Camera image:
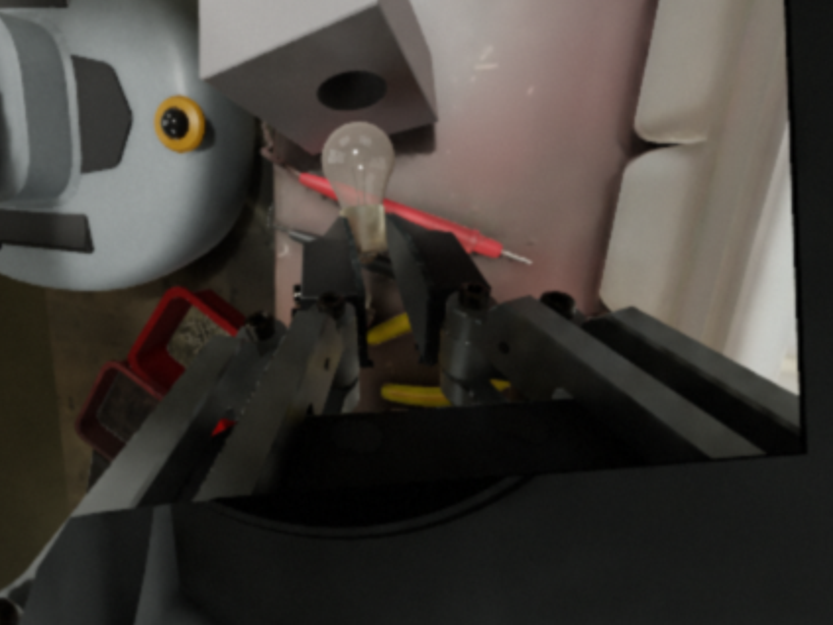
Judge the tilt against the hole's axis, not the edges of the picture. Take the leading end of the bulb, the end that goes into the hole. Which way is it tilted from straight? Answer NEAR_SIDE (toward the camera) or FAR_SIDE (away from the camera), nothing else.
NEAR_SIDE
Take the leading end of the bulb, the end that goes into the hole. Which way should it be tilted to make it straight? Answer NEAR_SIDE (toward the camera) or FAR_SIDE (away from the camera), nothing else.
FAR_SIDE
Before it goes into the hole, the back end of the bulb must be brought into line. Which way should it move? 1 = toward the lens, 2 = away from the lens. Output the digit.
1
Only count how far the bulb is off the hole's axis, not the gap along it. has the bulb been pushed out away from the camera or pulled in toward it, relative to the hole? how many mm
pulled in toward the camera, 5.0 mm
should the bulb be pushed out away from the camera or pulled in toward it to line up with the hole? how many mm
pushed out away from the camera, 5.0 mm
